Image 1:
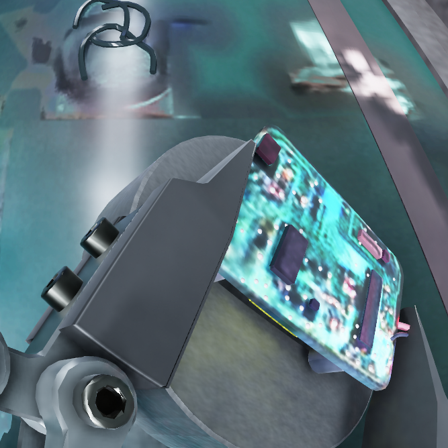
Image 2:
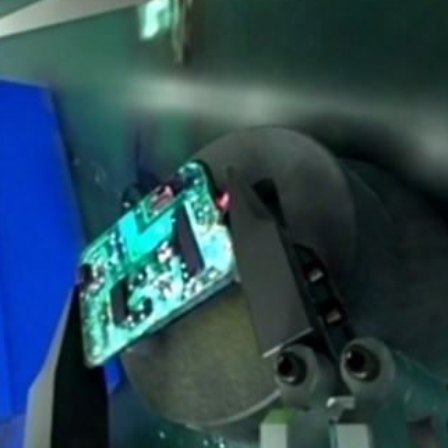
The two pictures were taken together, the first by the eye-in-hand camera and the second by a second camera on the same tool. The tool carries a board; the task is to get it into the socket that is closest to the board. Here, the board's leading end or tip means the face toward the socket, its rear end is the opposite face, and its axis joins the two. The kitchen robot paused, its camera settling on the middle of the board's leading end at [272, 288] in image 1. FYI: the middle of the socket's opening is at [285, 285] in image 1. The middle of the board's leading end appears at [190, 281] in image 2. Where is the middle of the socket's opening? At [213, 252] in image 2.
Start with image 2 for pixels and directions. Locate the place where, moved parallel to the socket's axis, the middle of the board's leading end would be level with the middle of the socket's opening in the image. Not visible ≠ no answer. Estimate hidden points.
[200, 287]

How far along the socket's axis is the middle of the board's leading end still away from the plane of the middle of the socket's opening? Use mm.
5 mm

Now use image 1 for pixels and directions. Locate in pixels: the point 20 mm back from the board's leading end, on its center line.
[331, 271]

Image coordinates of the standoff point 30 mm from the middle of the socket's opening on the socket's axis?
[370, 248]

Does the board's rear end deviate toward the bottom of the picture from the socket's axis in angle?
yes

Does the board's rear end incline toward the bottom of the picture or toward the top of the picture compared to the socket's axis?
down

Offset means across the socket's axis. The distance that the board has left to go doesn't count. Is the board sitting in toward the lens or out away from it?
in

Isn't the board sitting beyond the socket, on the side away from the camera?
No

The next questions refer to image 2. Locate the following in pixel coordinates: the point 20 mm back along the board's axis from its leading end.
[147, 264]

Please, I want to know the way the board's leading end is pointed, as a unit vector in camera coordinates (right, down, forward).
[0.69, 0.45, 0.57]

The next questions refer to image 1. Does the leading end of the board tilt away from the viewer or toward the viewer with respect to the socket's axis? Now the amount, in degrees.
away, 5°

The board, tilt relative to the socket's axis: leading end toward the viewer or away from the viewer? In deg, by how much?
away, 5°

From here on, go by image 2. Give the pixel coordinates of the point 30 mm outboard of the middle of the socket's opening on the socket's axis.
[151, 215]

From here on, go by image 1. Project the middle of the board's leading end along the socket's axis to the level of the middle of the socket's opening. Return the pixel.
[258, 293]

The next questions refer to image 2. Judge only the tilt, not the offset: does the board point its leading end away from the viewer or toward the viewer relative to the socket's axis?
away

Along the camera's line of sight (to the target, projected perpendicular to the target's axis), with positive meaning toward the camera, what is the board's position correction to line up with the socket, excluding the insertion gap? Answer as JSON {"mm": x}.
{"mm": -2}

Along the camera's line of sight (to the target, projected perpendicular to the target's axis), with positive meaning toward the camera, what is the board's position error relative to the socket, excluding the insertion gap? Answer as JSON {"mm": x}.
{"mm": 2}

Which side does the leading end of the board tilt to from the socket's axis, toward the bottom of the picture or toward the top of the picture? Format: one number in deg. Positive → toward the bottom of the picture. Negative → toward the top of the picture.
-4
